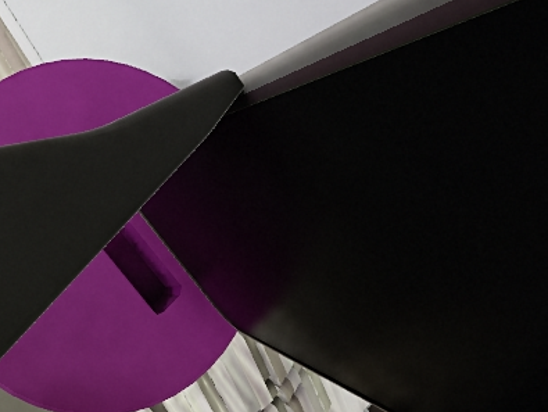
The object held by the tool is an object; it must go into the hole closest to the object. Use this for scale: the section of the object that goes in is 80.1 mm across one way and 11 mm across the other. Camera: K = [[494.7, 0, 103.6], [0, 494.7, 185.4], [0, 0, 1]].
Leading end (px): (174, 236)
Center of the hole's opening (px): (107, 224)
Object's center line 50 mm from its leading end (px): (239, 248)
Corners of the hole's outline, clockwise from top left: (26, 156), (57, 133), (184, 290), (158, 317)
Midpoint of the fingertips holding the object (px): (368, 292)
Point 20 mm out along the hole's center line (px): (124, 218)
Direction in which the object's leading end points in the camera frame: [-0.20, 0.03, 0.98]
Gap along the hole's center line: 33.0 mm
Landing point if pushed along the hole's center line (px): (140, 244)
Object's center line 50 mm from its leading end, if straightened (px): (257, 217)
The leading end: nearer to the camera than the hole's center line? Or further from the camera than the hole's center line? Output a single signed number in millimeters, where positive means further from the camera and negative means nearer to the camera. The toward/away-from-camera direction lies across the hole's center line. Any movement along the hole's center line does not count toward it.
11.4
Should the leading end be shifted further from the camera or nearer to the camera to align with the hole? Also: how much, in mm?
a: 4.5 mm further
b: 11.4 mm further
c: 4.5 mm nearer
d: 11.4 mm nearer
d
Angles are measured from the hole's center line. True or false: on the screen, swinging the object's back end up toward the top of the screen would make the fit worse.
False
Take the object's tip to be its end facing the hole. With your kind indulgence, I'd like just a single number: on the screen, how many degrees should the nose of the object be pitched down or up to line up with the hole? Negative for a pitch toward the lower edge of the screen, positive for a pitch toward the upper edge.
-7°
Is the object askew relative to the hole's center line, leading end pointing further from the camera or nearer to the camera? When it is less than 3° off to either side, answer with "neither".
Further
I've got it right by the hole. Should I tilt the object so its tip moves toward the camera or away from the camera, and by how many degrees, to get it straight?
Tip toward the camera, 9°
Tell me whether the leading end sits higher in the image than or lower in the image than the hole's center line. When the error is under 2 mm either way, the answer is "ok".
Lower
